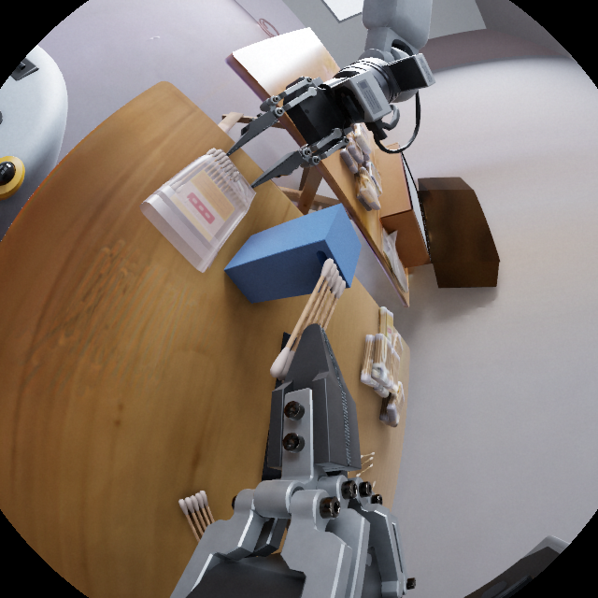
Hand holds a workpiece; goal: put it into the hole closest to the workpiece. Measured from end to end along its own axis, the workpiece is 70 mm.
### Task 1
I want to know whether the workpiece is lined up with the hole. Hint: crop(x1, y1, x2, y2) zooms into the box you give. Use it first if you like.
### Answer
crop(270, 240, 390, 360)
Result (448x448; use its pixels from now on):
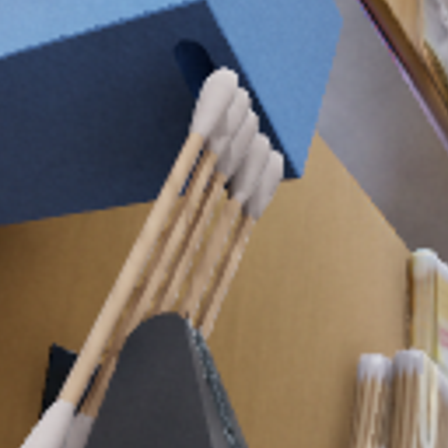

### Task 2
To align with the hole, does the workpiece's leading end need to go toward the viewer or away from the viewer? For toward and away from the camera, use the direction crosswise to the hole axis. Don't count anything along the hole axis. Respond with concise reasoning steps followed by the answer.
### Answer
Leading end at [251, 114], hole at [212, 96]
Gap along the axis ≈ 4.0 mm
Pushed straight in, it lands at [257, 97]
Its miss has a component of 14.9 px toward the viewer
Scale that way ≈ 4.91 px/mm
Offset = 14.9 / 4.91 = 3.0 mm
=> away

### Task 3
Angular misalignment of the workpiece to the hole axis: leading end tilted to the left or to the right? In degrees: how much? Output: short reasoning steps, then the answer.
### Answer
Leading end at [251, 114]
30 mm back along its center line: [182, 270]
If it were straight, that would be at [197, 267]
The difference has a component of 13.2 px to the left
At about 7.89 px/mm, that's 13.2 / 7.89 = 1.7 mm
Its back end leans asin(1.7 / 30) = 3° that way, so its leading end points to the right
=> right, 3 degrees

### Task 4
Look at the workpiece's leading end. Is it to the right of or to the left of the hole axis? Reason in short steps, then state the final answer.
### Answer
Leading end at [251, 114], hole at [212, 96]
Gap along the axis ≈ 4.0 mm
Pushed straight in, it lands at [257, 97]
Its miss has a component of 42.8 px to the right
Scale that way ≈ 6.62 px/mm
Offset = 42.8 / 6.62 = 6.5 mm
=> right

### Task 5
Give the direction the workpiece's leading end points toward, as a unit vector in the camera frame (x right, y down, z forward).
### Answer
[0.39, -0.73, 0.57]
